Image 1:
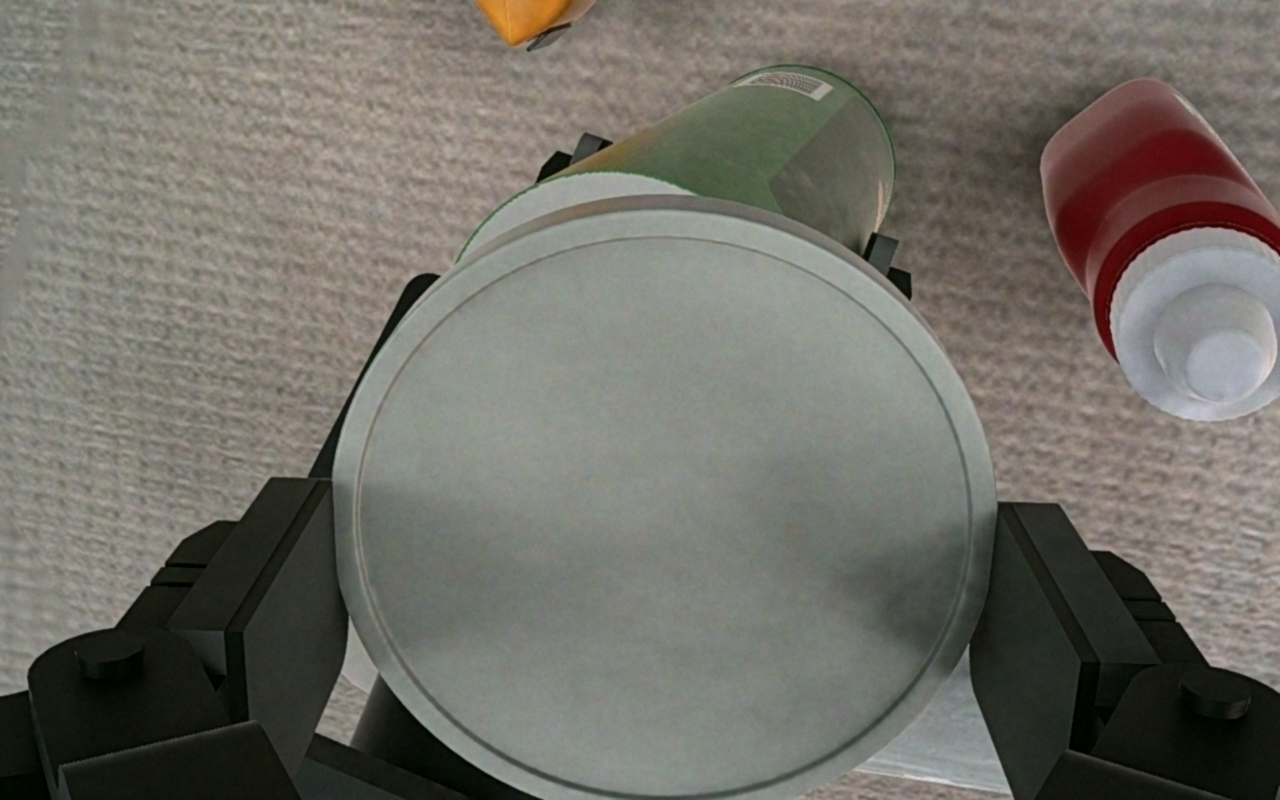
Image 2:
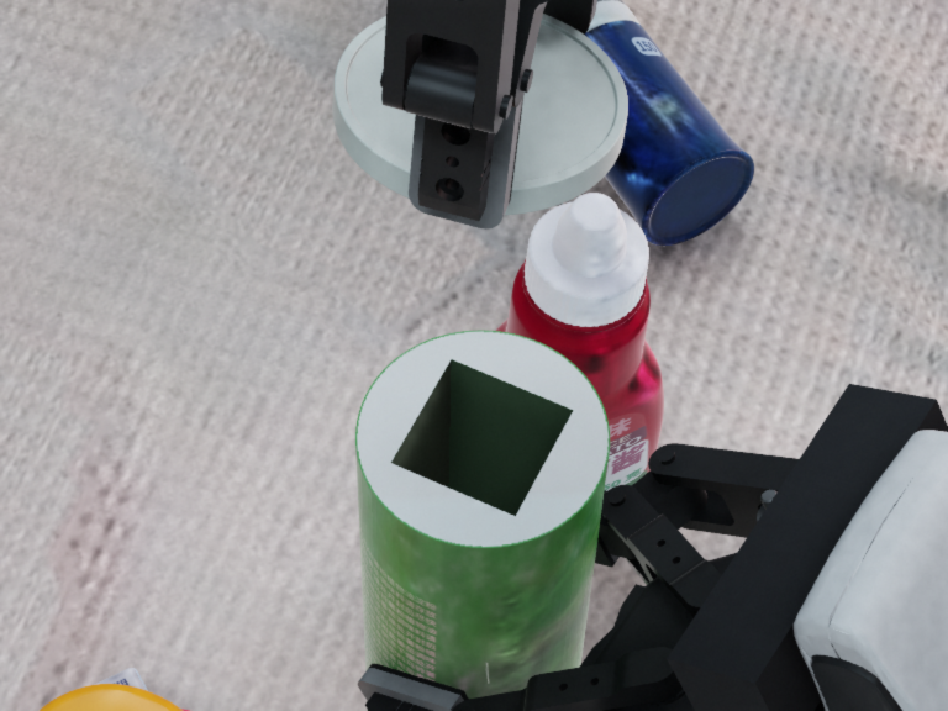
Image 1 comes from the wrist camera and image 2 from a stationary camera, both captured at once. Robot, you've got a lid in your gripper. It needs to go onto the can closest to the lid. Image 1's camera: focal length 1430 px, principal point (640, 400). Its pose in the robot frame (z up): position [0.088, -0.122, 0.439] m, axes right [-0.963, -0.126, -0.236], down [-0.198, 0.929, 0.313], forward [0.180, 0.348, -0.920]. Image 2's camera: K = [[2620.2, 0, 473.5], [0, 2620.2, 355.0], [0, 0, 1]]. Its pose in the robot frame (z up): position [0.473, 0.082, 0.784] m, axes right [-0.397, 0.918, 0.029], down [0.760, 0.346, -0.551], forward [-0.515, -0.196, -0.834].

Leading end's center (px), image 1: (662, 508)
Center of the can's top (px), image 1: (614, 358)
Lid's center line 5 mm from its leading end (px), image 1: (661, 527)
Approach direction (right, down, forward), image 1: [0.24, -0.31, 0.92]
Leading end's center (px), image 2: (478, 116)
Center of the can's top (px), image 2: (482, 435)
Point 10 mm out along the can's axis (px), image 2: (484, 415)
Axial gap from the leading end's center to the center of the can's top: 91.7 mm
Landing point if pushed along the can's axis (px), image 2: (468, 333)
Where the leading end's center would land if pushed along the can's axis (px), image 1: (783, 299)
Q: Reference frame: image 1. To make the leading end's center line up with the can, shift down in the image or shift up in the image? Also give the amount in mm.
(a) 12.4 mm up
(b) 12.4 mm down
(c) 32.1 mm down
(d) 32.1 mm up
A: b
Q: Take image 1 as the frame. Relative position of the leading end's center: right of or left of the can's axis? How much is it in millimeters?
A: Right, 29.5 mm
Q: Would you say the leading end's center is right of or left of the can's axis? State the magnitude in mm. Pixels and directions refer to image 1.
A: Right, 29.5 mm
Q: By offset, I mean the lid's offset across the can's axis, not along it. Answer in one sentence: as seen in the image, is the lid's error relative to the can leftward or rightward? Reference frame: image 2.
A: Its error is leftward.
